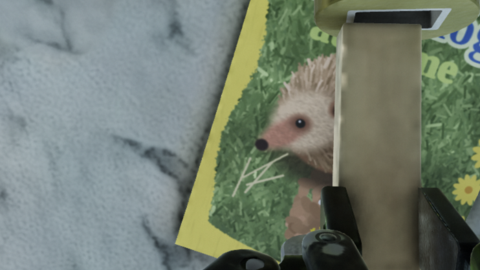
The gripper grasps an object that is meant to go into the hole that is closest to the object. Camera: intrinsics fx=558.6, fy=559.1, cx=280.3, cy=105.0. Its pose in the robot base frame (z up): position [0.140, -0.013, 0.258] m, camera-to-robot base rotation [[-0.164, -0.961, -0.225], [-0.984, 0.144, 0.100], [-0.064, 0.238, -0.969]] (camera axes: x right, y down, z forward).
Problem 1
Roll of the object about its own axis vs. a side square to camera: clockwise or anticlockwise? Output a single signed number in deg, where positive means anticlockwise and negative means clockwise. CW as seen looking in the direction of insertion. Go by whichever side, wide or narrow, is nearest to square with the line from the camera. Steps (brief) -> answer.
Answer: Across its leading end, its midline runs from (339, 29) to (415, 31)
Square to the camera, that would run from (339, 31) to (416, 28)
So it's rolled about 12° clockwise
Answer: -12
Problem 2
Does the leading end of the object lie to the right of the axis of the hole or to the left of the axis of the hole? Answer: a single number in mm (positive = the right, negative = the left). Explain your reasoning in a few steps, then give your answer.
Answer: Leading end at (377, 30), hole at (395, 20)
Gap along the axis ≈ 2.4 mm
Pushed straight in, it lands at (377, 23)
Its miss has a component of 17.9 px to the left
Scale that way ≈ 3.15 px/mm
Offset = 17.9 / 3.15 = 5.7 mm
Answer: -5.7
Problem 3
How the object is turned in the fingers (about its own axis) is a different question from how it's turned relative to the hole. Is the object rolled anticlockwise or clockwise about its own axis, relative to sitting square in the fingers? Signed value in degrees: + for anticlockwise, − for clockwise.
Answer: -1
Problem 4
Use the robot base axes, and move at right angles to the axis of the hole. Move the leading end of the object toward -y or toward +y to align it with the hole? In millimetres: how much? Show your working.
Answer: Move to the right ≈ 5.7 mm, along [-0.10, -0.99, 0.11]
Move further from the camera ≈ -2.0 mm, along [-0.42, -0.06, -0.91]
y: 5.7 × -0.99 + -2.0 × -0.06 = -5.5 mm
Answer: 5.5 mm -y
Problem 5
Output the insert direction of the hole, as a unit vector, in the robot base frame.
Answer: [0.90, -0.14, -0.41]
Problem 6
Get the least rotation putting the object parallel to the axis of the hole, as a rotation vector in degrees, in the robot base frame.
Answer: [0, 0, 0]
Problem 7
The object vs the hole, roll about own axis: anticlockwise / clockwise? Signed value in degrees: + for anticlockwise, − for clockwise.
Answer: -6
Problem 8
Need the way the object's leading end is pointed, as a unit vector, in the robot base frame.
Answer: [0.91, -0.14, -0.40]
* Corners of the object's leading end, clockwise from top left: (343, 21), (422, 23), (408, 38), (336, 36)
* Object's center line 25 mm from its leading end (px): (378, 106)
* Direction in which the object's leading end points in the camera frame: [0.02, -0.99, 0.17]
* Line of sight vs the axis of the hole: 71°
